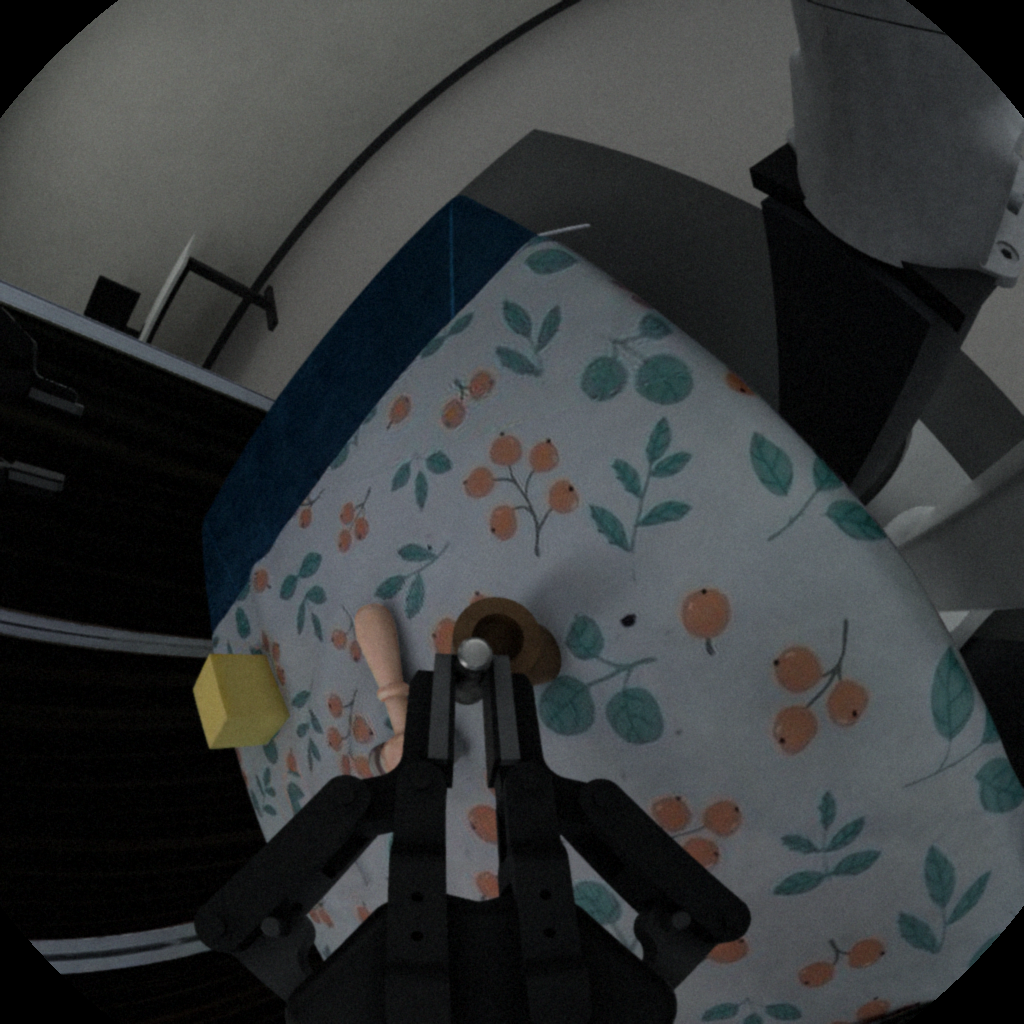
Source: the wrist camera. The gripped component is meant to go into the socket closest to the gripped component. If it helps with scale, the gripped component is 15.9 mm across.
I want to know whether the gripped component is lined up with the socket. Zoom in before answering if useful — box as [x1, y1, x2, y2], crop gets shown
[290, 540, 560, 810]
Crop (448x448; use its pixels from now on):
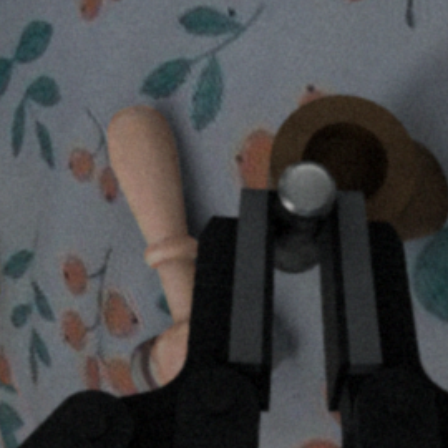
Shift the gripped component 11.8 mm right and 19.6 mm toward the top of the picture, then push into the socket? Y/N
Yes. It's already straight, so go ahead.
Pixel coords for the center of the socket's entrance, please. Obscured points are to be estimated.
(345, 162)
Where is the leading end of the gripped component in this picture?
(293, 240)
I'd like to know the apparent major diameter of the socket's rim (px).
87 px
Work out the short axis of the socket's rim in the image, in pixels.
82 px
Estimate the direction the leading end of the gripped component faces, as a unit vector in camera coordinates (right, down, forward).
[-0.14, 0.53, 0.83]
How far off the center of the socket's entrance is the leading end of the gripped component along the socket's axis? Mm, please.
1.5 mm
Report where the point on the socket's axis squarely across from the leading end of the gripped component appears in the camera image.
(346, 161)
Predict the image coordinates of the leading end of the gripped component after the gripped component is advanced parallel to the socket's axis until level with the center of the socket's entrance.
(292, 241)
